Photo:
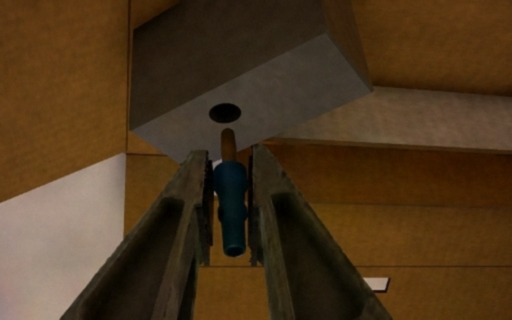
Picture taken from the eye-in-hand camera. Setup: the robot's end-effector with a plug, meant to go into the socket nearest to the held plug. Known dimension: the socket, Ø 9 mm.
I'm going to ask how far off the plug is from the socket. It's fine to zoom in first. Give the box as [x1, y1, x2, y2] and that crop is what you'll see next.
[130, 80, 310, 260]
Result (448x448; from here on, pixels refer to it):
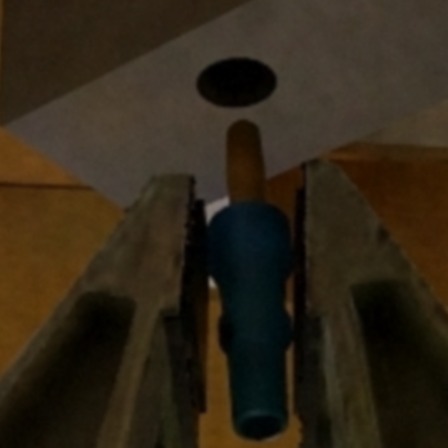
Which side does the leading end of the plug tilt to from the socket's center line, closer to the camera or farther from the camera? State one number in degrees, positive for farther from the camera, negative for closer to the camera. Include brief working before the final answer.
If it were straight, the plug would be seen about 53° from end-on
It's seen about 43° from end-on
Its rear end leans 53 - 43 = 10° closer to the camera, so its leading end points farther from the camera
Answer: +10
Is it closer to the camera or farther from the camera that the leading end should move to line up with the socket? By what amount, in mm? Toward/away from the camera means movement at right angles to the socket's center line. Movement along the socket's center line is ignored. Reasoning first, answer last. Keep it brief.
Leading end at (242, 125), socket at (236, 83)
Gap along the axis ≈ 7.2 mm
Pushed straight in, it lands at (239, 73)
Its miss has a component of 10.1 px closer to the camera
Scale that way ≈ 5.63 px/mm
Offset = 10.1 / 5.63 = 1.8 mm
Answer: Farther, 1.8 mm
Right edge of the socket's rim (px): (277, 80)
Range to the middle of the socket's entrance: 15.9 cm
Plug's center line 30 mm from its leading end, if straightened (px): (260, 376)
